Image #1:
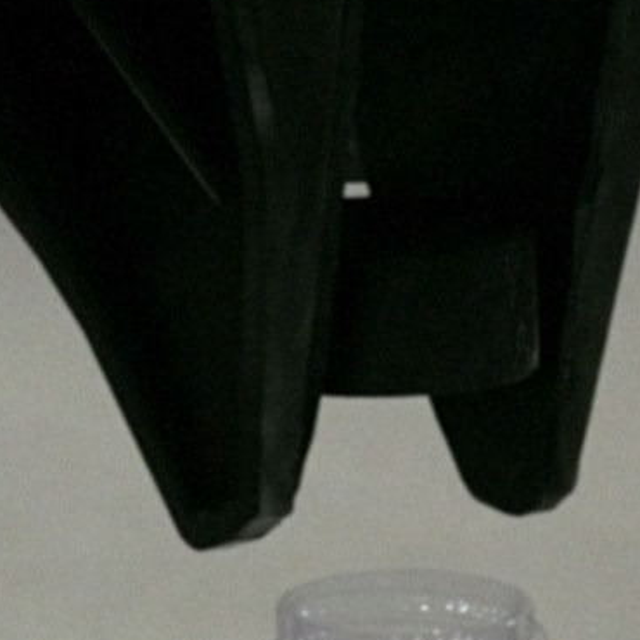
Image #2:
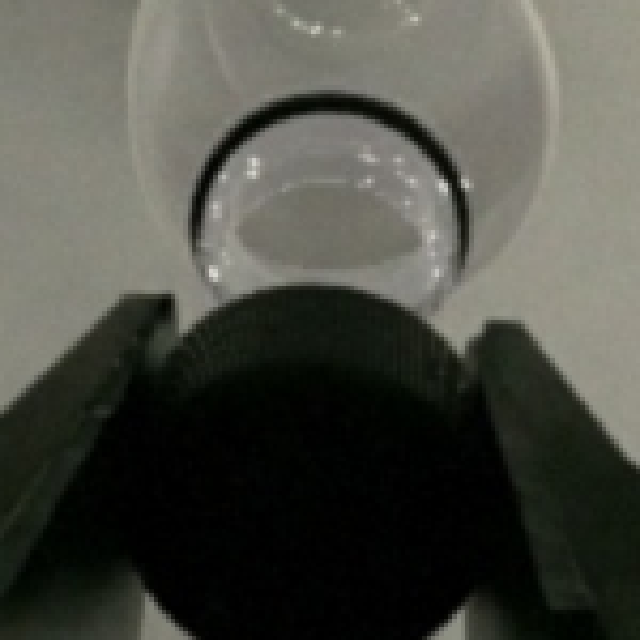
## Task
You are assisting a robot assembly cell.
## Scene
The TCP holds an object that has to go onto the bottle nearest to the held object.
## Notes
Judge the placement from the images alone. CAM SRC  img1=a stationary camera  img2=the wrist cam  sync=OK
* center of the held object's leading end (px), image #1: (381, 365)
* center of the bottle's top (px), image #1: (404, 603)
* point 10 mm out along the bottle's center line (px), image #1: (404, 502)
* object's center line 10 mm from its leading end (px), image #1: (380, 262)
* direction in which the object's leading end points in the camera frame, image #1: [0.01, 0.98, 0.21]
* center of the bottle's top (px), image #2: (326, 285)
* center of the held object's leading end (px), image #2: (314, 435)
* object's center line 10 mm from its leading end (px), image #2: (308, 502)
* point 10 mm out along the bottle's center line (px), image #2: (323, 330)
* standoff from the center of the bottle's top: 22.6 mm
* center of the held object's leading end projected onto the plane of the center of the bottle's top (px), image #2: (322, 320)
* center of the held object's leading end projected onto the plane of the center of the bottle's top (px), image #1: (382, 593)

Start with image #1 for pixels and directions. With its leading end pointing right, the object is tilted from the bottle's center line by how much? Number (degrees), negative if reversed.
1

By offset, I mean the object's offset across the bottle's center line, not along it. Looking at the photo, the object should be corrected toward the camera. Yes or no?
Yes

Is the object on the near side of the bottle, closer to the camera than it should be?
No

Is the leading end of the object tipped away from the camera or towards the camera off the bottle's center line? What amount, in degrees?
towards, 2 degrees

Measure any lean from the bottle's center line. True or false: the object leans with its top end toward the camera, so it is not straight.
False

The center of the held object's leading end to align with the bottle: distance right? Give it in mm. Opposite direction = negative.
2.1
